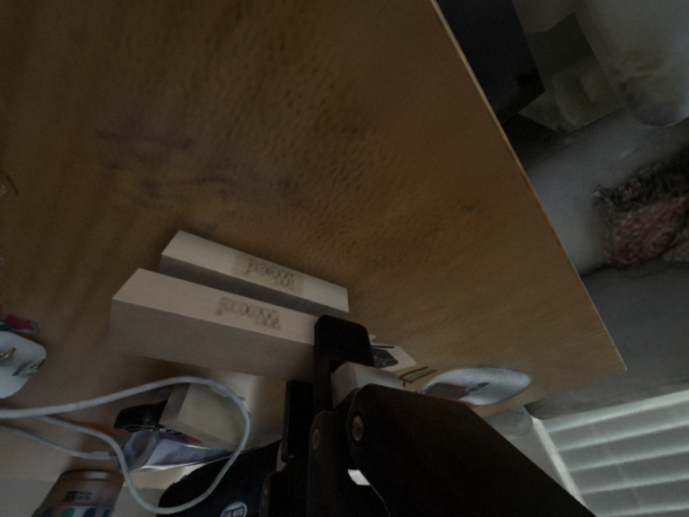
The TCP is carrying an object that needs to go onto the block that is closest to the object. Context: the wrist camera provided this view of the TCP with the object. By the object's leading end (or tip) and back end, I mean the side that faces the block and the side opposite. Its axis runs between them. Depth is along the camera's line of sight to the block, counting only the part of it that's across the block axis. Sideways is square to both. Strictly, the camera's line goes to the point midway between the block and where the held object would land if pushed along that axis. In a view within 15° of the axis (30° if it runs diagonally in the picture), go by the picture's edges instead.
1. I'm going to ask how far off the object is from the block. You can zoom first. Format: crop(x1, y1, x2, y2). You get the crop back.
crop(0, 80, 420, 500)
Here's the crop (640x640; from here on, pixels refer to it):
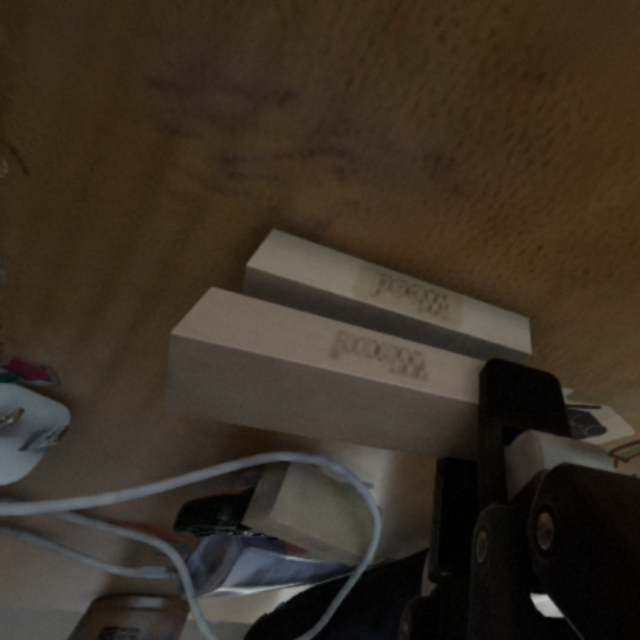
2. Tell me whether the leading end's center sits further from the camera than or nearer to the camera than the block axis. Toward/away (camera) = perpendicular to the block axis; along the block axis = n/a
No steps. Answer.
Further
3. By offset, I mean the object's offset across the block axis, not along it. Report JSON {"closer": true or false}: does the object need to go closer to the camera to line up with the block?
{"closer": true}
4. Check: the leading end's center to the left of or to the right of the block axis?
Left
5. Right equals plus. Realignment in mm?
3.4 mm
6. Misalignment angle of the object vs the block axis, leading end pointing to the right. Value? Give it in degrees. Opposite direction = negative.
-1
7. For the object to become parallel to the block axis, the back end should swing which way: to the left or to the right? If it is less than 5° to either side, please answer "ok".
ok
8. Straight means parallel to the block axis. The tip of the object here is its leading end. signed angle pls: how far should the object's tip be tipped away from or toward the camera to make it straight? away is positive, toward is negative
-8°
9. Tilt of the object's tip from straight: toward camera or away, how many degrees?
Away, 8°
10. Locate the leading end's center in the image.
(373, 365)
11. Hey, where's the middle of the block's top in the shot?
(393, 342)
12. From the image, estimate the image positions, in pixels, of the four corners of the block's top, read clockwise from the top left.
(243, 263), (534, 353), (495, 397), (233, 330)
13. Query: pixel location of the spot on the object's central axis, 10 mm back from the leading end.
(364, 397)
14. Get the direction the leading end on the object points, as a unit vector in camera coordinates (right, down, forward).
[-0.12, -0.56, 0.82]
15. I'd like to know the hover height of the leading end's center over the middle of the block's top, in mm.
7.4
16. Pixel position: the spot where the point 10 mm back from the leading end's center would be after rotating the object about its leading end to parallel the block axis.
(363, 400)
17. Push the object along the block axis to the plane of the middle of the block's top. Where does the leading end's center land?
(379, 343)
